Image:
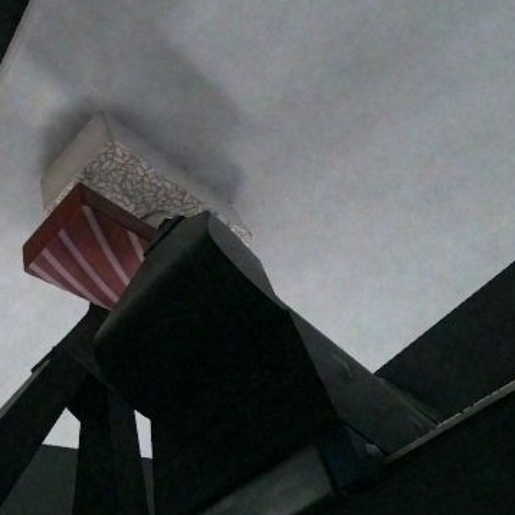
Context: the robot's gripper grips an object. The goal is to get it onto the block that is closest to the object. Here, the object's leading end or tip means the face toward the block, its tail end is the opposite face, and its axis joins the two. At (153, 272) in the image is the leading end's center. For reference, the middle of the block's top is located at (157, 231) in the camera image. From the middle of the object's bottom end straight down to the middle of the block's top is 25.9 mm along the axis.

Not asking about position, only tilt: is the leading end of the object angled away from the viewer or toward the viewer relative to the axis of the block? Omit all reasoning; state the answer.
toward

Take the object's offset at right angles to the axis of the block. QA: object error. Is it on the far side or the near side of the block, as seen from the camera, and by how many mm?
Near side, 7.8 mm

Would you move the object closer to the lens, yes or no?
No

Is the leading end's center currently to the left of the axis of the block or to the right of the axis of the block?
left

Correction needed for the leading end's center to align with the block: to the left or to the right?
right

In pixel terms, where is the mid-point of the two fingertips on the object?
(136, 268)

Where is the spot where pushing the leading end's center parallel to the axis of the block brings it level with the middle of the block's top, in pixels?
(135, 220)
